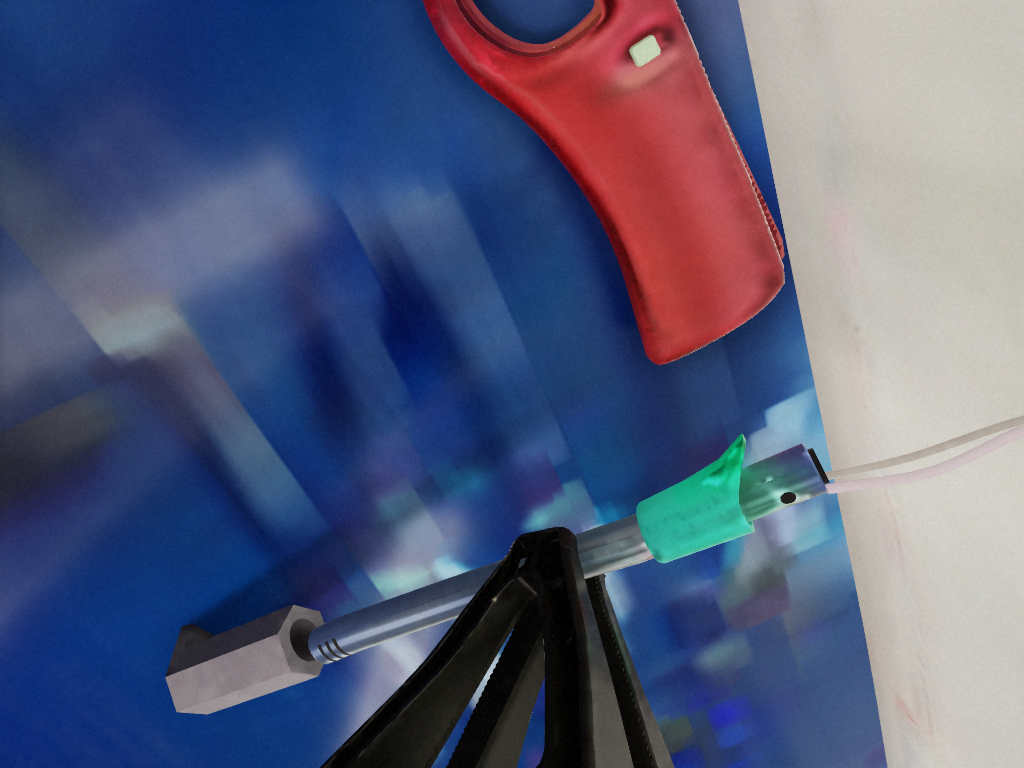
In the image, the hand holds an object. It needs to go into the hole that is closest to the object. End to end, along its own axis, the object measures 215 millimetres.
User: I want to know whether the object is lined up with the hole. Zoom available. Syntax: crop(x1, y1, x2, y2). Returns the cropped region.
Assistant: crop(210, 530, 420, 740)
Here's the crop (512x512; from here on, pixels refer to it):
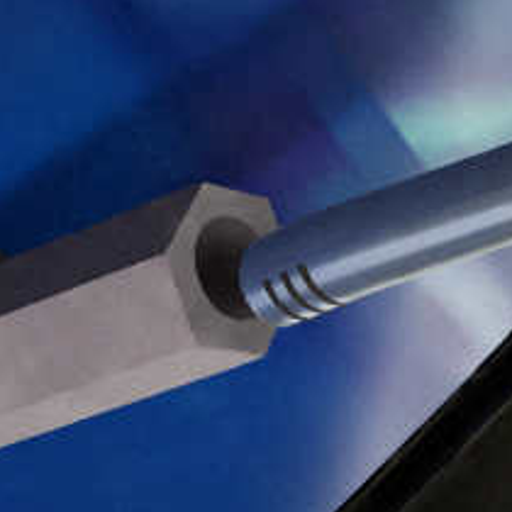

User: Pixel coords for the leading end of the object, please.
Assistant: x=266, y=284

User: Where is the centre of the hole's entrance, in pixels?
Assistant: x=234, y=267

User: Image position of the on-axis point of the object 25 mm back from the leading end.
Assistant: x=445, y=220

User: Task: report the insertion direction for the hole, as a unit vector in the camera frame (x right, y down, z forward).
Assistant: [-0.84, 0.41, 0.35]

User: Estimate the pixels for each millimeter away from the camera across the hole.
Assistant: 6.6

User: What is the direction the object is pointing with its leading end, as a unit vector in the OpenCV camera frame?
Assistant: [-0.85, 0.41, 0.35]

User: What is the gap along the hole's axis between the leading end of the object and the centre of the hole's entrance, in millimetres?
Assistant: 8.0 mm

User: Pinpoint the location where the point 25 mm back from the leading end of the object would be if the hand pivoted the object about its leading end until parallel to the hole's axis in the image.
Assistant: x=445, y=219

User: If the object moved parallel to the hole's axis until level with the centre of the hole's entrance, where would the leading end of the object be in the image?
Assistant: x=212, y=304

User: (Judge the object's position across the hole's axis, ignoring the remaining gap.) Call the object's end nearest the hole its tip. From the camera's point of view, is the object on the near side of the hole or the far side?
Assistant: The near side.

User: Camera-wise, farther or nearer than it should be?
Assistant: Nearer

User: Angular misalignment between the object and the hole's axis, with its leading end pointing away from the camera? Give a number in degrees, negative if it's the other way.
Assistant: 0

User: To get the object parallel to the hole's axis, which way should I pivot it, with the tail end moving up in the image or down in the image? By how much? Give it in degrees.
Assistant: 0°
